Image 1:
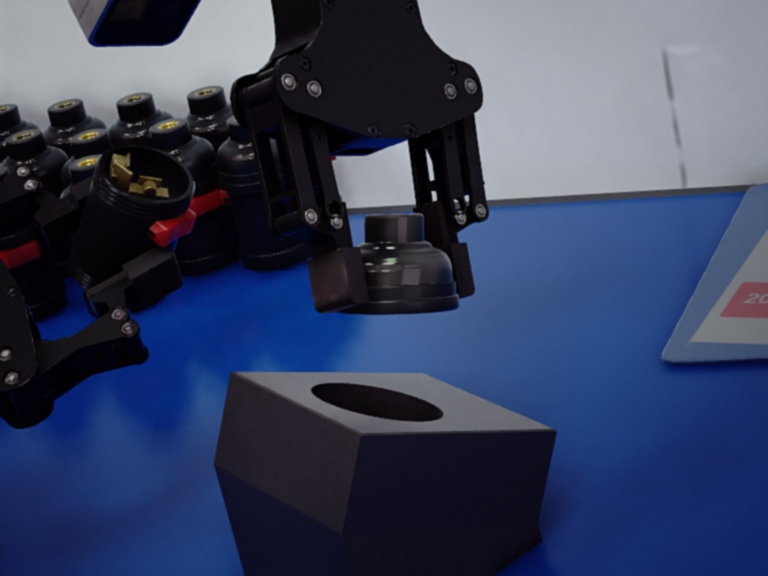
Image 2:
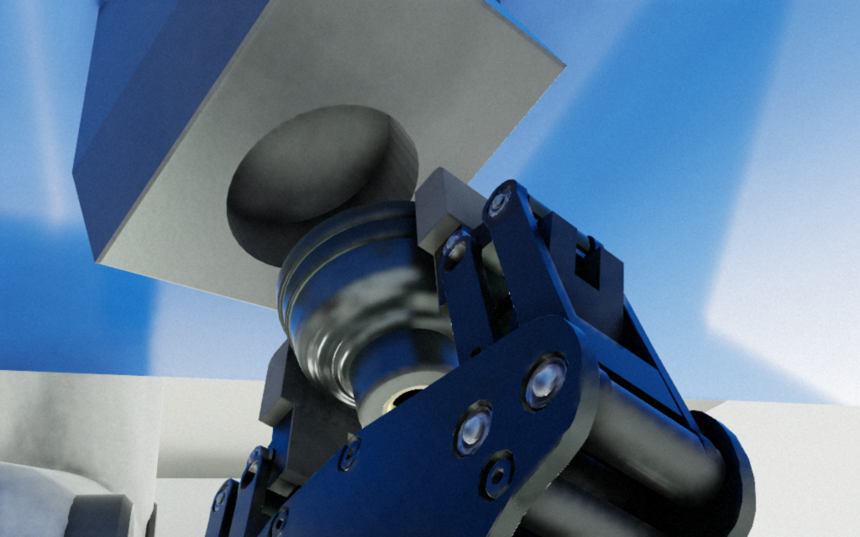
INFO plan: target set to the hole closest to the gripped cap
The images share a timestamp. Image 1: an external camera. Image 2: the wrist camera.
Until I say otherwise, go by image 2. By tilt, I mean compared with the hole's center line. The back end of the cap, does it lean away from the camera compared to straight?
No
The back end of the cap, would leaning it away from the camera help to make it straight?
Yes
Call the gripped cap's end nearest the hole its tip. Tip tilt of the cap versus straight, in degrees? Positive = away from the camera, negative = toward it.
+8°
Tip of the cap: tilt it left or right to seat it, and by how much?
Left by 11°
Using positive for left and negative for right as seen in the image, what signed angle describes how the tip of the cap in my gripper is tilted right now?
-11°
